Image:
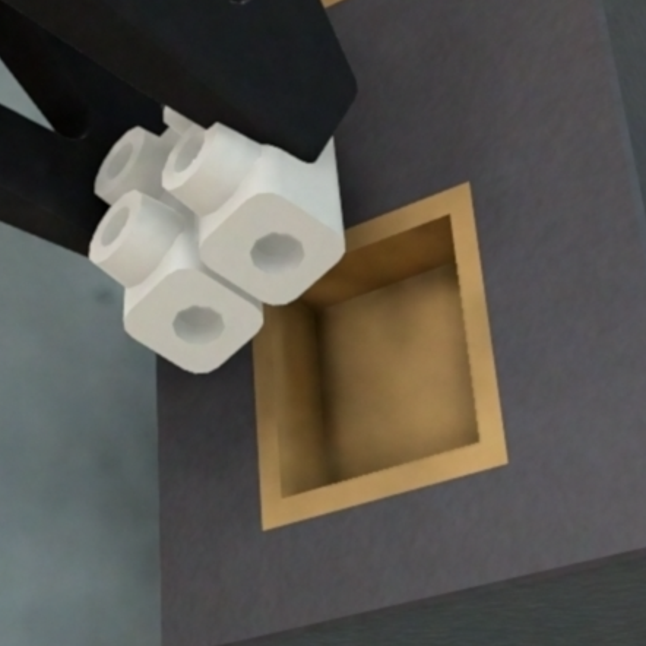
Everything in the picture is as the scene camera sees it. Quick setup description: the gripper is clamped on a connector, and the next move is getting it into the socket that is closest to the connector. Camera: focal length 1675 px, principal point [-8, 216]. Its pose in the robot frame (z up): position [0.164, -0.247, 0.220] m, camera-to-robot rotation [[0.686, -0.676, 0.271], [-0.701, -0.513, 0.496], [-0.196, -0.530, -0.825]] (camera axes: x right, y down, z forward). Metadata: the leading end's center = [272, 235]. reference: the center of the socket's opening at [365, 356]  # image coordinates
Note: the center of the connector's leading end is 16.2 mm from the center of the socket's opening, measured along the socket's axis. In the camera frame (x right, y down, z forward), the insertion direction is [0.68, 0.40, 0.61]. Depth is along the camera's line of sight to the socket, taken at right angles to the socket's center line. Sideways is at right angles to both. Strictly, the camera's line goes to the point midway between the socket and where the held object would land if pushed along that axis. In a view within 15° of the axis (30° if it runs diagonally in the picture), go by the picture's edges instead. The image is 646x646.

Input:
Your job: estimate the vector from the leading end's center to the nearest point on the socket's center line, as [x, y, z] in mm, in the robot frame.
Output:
[-5.1, -4.0, -0.3]
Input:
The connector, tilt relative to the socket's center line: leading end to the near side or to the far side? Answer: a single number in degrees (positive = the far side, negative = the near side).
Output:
-21
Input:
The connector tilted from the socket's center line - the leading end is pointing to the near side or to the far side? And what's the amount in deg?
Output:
Near side, 21°
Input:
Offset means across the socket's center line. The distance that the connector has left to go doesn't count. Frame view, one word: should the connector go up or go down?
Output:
down
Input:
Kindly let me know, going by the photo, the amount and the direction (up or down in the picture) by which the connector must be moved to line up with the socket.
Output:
Down, 4.8 mm
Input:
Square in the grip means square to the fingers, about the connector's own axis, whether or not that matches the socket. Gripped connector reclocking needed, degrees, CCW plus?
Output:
-15°
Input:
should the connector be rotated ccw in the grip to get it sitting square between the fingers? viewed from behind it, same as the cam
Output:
no
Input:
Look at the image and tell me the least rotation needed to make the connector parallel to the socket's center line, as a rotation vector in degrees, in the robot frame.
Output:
[19, 1, 8]
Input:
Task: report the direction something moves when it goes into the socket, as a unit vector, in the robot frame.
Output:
[0.36, -0.38, -0.85]
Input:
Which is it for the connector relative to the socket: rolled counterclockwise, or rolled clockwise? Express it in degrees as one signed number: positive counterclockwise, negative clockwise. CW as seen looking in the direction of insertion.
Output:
14
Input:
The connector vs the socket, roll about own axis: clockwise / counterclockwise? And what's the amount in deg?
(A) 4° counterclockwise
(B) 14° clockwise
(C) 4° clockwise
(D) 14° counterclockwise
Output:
D
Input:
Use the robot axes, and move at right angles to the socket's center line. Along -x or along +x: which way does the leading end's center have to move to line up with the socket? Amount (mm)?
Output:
-x, 5.1 mm
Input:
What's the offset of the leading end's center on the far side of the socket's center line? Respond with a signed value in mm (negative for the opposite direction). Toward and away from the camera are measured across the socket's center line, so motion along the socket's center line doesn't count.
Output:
4.3
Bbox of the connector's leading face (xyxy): [203, 97, 354, 379]
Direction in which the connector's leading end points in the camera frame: [0.81, 0.51, 0.29]
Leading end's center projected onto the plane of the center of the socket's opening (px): [364, 298]
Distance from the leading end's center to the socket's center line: 6.5 mm
